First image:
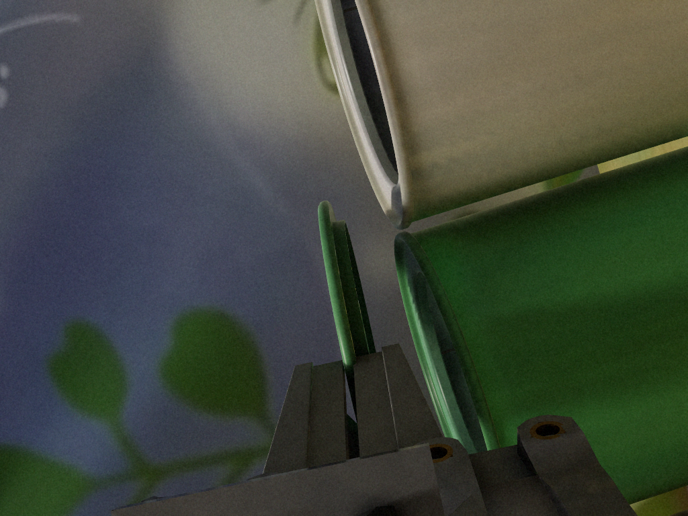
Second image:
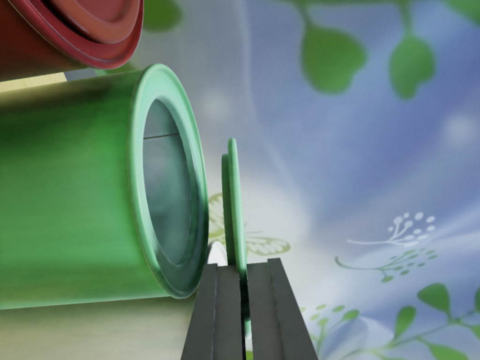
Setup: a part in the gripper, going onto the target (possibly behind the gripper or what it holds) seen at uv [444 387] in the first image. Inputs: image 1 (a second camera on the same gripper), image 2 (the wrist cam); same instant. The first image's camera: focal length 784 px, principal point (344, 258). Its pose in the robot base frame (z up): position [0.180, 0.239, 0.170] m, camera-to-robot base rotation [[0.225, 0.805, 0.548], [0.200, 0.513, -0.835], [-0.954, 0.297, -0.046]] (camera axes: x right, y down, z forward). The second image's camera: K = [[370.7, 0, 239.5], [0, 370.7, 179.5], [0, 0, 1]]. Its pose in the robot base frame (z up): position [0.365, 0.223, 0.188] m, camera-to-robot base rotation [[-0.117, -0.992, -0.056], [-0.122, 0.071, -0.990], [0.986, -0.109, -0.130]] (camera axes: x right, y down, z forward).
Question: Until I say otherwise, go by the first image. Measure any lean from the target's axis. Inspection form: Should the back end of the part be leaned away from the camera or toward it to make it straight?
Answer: The back end should be leaned 4° toward the camera.
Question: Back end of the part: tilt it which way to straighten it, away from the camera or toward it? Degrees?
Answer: Toward the camera, 4°
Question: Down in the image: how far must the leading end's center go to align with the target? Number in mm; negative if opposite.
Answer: +20.4
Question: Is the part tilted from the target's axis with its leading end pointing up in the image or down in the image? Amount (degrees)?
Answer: down, 6°
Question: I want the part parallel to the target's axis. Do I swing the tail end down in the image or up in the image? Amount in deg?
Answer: down, 6°
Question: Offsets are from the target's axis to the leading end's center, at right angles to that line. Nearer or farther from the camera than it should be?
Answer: nearer
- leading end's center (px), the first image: (370, 340)
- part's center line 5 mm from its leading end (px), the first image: (354, 344)
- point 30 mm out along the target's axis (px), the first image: (354, 415)
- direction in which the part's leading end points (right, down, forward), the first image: [0.98, -0.21, -0.04]
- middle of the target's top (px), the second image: (182, 180)
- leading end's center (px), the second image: (229, 235)
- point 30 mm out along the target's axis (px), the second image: (247, 172)
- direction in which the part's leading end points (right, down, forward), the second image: [-1.00, 0.09, 0.01]
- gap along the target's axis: 18.8 mm
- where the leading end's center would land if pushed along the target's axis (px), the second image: (190, 239)
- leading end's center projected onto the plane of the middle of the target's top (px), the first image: (430, 321)
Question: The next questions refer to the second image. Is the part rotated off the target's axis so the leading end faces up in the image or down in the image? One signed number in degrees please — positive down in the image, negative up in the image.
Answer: -1
